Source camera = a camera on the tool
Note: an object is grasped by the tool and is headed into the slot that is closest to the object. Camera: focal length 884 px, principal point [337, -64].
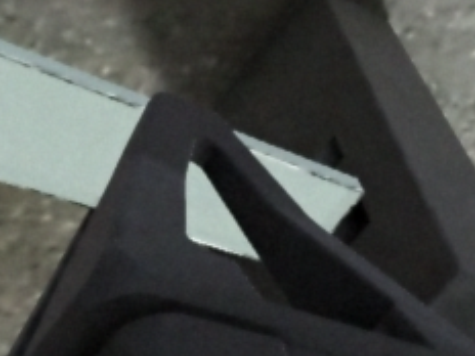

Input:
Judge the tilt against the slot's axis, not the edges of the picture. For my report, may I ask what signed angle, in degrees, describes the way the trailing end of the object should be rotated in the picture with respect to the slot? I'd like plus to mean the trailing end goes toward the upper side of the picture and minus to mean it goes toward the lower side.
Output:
+3°

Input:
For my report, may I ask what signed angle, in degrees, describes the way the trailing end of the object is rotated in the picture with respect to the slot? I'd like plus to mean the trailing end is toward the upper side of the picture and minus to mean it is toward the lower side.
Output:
-3°

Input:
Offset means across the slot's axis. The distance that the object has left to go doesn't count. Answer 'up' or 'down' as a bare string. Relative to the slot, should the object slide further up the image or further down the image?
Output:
down
